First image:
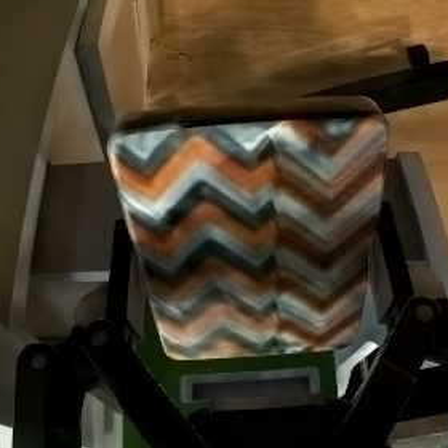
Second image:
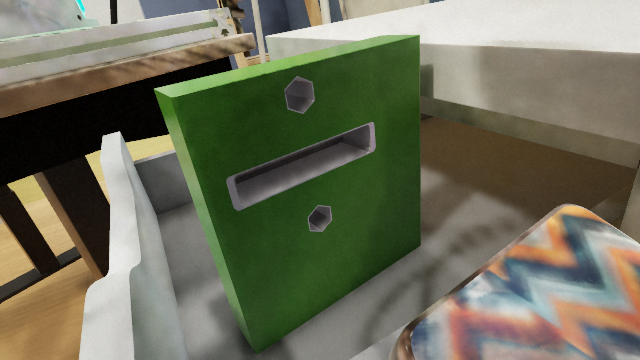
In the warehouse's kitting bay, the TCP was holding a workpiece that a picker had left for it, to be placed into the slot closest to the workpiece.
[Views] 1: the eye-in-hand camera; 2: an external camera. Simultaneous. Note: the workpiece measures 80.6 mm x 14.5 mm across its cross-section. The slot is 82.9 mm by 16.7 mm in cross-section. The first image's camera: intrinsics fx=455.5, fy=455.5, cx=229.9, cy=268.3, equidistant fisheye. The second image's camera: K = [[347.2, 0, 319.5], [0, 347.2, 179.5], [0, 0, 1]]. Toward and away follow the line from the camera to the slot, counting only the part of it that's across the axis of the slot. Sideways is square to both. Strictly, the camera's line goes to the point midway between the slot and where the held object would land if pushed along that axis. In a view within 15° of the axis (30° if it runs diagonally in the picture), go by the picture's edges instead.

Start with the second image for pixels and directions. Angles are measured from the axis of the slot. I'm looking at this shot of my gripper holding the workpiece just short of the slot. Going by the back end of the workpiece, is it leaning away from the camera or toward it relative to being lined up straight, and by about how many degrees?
Away from the camera, 15°
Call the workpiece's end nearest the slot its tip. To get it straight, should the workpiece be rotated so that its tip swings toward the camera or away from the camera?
Away from the camera
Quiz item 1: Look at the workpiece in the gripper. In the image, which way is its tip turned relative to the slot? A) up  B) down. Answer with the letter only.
A
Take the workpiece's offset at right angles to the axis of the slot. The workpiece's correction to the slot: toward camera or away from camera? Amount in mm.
Away from camera, 6.6 mm.
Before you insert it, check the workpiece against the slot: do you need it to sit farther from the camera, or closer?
Farther
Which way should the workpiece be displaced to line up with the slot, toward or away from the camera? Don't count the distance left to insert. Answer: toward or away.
away
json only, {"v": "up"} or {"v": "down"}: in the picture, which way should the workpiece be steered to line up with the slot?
{"v": "up"}
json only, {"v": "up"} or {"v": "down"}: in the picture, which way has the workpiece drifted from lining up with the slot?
{"v": "down"}
